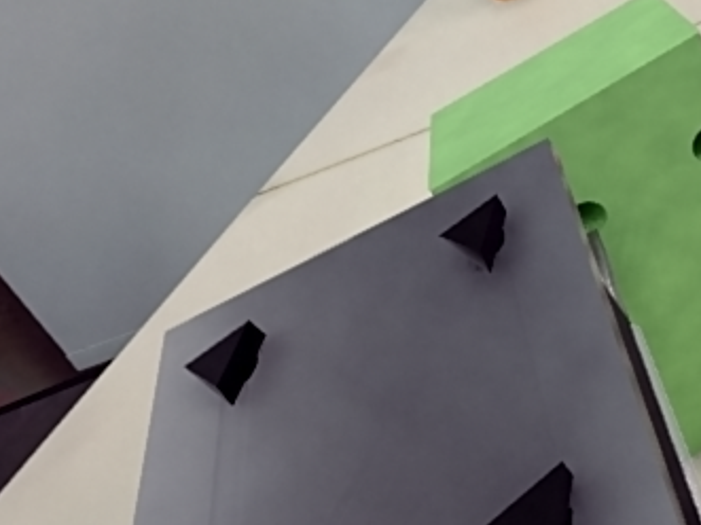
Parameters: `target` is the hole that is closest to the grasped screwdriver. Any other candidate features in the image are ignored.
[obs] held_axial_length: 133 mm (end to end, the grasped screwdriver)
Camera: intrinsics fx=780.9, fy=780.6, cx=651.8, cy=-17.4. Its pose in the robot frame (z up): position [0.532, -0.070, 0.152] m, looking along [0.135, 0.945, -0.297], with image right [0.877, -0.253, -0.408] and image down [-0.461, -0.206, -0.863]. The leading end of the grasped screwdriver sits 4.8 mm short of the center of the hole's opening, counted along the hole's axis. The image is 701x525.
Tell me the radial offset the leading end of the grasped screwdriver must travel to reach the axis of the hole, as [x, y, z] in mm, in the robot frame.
[0.1, 0.0, 0.0]

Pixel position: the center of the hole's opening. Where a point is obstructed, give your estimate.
(586, 220)

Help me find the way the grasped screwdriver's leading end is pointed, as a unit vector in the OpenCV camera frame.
[-0.34, -0.53, 0.78]

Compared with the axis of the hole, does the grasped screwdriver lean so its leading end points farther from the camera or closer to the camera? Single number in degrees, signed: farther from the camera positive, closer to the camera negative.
-22

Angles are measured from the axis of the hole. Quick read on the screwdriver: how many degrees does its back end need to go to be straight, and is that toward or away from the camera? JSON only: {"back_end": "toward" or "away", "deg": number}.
{"back_end": "toward", "deg": 22}

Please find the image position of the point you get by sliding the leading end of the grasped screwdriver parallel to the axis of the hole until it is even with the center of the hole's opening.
(585, 220)

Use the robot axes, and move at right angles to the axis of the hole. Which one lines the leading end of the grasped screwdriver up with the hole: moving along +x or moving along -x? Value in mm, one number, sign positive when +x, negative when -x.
+0.1

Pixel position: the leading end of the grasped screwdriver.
(589, 232)

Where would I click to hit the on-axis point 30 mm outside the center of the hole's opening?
(617, 308)

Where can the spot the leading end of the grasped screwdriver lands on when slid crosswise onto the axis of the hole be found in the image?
(590, 232)

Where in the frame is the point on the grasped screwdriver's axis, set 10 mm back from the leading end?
(604, 273)
